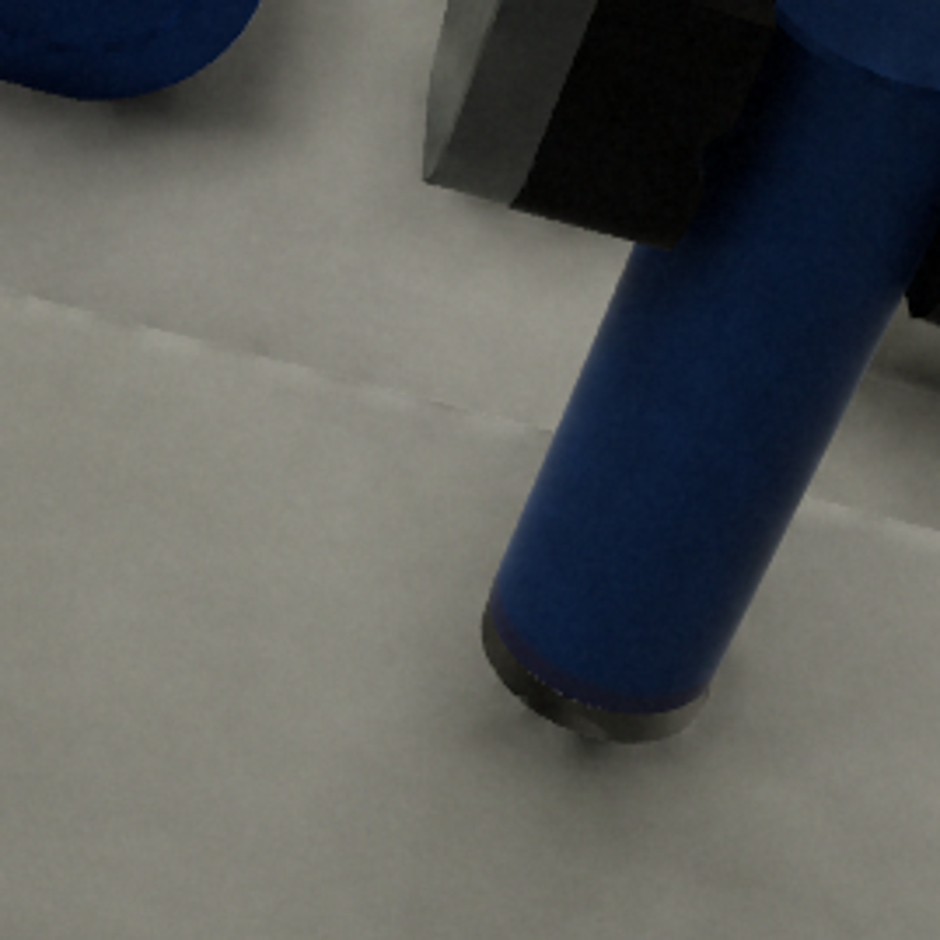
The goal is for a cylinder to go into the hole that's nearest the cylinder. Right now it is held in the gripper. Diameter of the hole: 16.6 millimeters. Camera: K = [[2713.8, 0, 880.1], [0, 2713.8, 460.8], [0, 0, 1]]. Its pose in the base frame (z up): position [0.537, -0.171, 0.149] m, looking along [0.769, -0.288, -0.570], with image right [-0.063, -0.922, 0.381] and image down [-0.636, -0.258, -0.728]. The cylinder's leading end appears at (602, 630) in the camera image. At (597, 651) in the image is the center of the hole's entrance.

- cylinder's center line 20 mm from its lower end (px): (706, 408)
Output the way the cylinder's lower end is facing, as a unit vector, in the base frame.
[0.00, 0.00, -1.00]
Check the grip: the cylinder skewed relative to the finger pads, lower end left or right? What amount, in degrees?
0 degrees
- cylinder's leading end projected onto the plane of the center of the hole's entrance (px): (564, 713)
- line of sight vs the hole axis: 49 degrees
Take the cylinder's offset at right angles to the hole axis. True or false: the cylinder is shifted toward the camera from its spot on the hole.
True
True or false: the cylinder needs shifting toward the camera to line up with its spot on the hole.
False
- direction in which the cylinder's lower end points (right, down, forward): [-0.38, 0.73, 0.57]
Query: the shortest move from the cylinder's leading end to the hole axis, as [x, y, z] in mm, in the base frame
[7.0, -2.3, 0.0]
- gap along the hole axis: 8 mm
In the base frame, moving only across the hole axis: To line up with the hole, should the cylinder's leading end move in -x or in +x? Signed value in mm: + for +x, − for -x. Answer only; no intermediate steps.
7
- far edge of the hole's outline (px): (629, 582)
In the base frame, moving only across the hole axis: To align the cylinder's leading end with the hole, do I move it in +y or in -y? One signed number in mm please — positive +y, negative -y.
-2
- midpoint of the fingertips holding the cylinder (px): (774, 246)
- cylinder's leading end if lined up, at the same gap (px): (636, 569)
